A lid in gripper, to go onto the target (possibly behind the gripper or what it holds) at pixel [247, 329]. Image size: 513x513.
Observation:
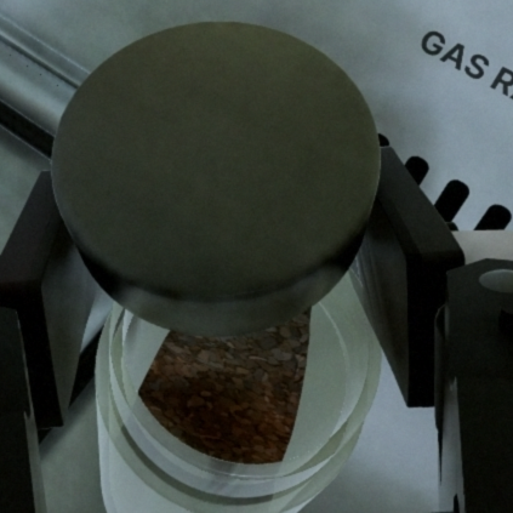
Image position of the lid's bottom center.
(217, 192)
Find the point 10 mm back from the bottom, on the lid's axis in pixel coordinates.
(214, 157)
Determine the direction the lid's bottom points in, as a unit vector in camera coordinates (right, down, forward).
[0.06, 0.56, 0.83]
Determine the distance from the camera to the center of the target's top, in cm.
10.8 cm
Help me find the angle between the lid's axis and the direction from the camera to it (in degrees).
29
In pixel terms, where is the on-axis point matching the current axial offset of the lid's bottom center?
(253, 314)
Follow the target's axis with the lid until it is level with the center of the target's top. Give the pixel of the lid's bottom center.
(213, 211)
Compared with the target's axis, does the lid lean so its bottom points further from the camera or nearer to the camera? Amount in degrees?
5° further
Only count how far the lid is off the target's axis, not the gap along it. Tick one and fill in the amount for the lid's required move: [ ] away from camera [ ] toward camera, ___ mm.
Toward camera, 16.7 mm
